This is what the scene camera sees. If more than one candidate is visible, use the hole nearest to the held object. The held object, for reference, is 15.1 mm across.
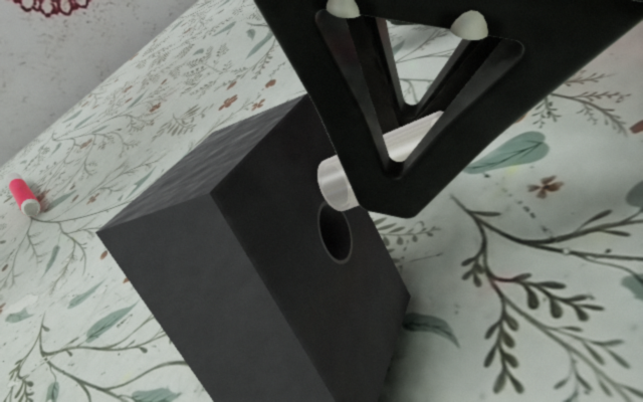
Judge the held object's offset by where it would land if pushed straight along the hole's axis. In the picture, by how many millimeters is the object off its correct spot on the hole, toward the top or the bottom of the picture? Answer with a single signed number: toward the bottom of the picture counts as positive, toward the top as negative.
-12.5 mm
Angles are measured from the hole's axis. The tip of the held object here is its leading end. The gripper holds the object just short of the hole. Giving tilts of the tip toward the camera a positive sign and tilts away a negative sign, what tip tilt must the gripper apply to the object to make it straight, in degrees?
+4.7°
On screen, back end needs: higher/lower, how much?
Lower, 3.5°
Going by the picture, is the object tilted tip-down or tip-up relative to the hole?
tip-down
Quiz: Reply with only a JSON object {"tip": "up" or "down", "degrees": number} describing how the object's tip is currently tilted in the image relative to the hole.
{"tip": "down", "degrees": 3.5}
